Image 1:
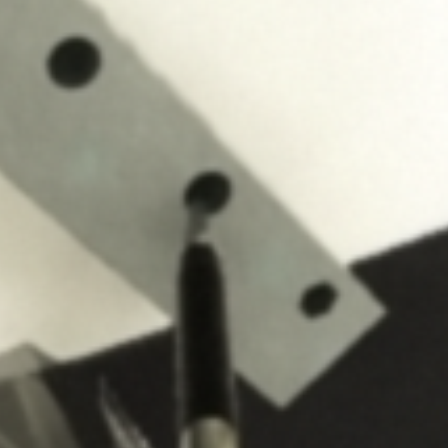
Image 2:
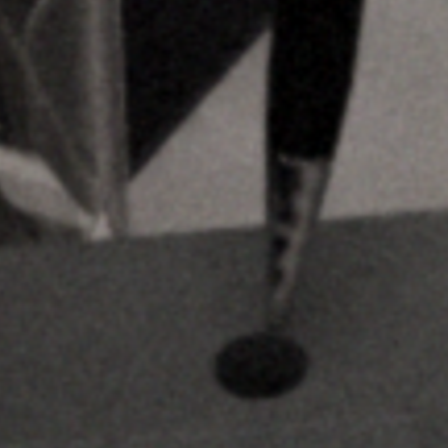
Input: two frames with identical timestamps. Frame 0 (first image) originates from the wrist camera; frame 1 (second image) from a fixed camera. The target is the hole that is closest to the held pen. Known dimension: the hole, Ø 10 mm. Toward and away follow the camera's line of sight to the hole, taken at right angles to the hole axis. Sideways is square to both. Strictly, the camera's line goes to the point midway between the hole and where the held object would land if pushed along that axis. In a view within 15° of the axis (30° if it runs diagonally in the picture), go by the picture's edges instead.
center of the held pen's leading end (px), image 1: (197, 202)
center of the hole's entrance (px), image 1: (207, 194)
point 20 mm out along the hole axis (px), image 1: (247, 243)
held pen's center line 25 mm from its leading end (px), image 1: (200, 274)
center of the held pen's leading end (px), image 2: (277, 328)
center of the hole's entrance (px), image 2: (261, 365)
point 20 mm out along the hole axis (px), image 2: (247, 213)
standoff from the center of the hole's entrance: 2.6 mm
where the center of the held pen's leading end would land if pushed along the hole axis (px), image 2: (278, 347)
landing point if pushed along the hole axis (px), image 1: (192, 196)
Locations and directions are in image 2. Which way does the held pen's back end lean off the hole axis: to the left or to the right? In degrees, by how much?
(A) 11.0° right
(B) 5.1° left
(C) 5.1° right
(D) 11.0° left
A
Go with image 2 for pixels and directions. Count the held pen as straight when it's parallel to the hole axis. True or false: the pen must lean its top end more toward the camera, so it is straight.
True
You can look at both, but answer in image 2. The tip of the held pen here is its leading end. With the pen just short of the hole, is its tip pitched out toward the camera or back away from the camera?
Out toward the camera
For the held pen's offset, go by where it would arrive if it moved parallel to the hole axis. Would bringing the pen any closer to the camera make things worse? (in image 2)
No
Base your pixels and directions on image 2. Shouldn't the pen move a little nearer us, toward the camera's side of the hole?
Yes
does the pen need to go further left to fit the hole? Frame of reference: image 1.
no
